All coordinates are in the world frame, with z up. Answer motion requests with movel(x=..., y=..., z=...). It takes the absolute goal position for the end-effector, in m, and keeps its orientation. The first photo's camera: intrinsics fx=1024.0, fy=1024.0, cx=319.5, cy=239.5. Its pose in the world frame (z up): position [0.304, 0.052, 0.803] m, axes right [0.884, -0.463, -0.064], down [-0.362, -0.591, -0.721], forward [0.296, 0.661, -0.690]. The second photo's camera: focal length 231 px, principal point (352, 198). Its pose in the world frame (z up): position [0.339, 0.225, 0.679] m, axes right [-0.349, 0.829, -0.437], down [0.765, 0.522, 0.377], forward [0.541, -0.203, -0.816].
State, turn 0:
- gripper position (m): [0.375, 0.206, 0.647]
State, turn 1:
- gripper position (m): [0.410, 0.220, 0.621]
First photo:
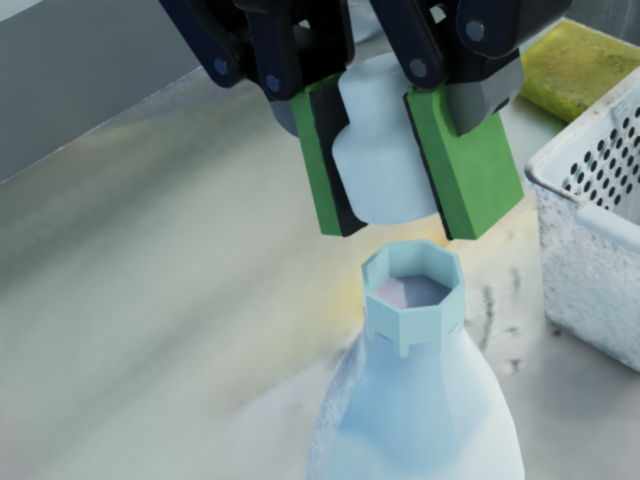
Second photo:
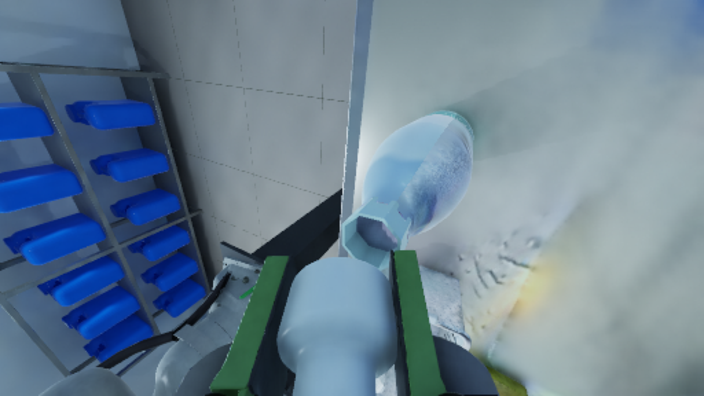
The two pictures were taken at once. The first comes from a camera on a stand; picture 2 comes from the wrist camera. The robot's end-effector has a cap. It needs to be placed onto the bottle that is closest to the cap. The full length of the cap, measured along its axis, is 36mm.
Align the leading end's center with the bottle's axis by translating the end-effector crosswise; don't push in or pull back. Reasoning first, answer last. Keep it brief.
Now at [0.410, 0.220, 0.621]
Move by [-0.003, -0.002, 0.000]
x: 0.410 - 0.003 = 0.407
y: 0.220 - 0.002 = 0.218
z: 0.621 + 0.000 = 0.621
Answer: movel(x=0.407, y=0.218, z=0.621)
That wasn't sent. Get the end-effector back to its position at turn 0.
movel(x=0.375, y=0.206, z=0.647)
